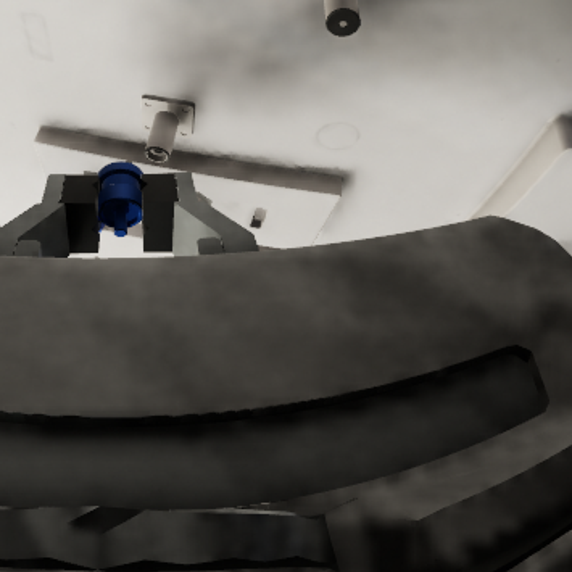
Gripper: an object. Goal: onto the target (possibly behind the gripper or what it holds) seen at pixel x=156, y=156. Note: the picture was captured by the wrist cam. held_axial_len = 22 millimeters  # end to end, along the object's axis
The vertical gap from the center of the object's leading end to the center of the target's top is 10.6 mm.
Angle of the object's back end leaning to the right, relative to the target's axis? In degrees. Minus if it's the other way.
13

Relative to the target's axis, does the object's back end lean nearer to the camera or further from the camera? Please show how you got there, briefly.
If it were straight, the object would be seen about 60° from end-on
It's seen about 44° from end-on
Its back end leans 60 - 44 = 16° nearer to the camera, so its leading end points further from the camera
=> Nearer

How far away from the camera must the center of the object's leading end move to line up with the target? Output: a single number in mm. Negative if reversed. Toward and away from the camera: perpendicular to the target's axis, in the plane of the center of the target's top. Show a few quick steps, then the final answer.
Leading end at x=120, y=178, target at x=156, y=156
Gap along the axis ≈ 10.6 mm
Pushed straight on, it lands at x=129, y=150
Its miss has a component of 2.2 px further from the camera
Scale that way ≈ 1.73 px/mm
Offset = 2.2 / 1.73 = 1.3 mm
=> -1.3
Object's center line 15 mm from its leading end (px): x=120, y=214
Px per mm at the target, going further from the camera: 1.7
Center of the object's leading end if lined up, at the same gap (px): x=148, y=184
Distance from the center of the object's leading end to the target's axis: 8.8 mm
